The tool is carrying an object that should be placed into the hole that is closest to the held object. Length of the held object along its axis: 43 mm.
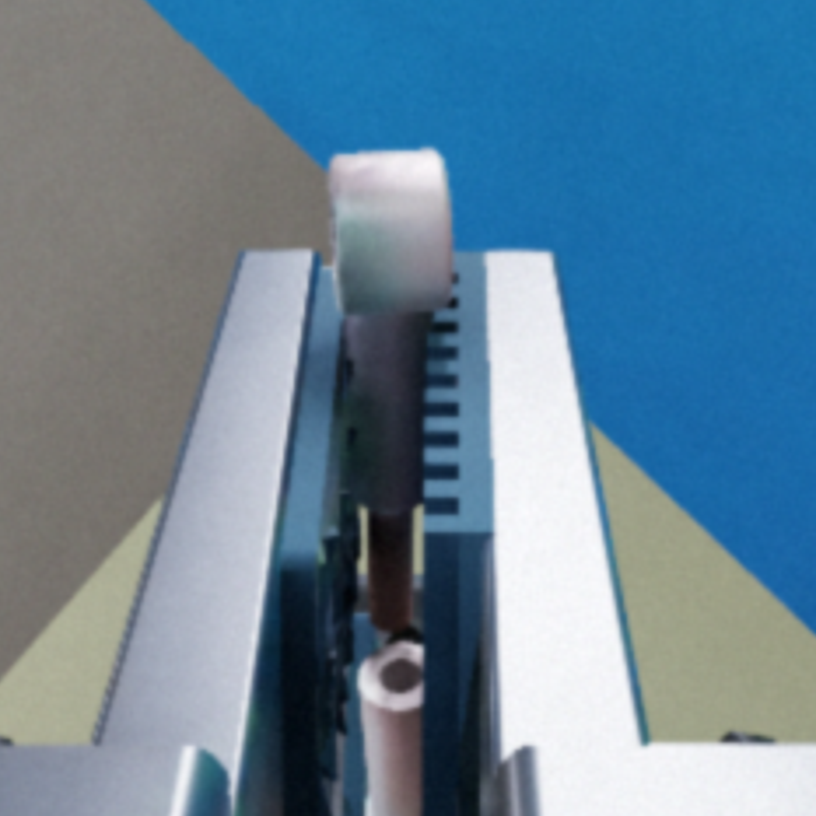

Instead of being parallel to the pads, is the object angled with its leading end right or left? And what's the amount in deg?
0°

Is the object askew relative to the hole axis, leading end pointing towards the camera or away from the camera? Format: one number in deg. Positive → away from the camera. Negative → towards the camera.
-2

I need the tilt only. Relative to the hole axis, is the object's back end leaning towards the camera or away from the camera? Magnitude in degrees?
2° away

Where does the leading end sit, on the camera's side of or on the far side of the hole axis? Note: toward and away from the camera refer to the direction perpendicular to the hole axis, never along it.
Camera's side

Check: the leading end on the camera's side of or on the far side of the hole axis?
Camera's side
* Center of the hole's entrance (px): (400, 676)
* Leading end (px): (390, 618)
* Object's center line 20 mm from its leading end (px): (389, 427)
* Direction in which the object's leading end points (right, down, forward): [-0.02, 0.80, 0.60]
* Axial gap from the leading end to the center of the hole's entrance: 9.4 mm
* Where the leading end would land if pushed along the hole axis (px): (390, 695)
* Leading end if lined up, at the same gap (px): (401, 599)
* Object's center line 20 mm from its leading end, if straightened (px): (391, 434)
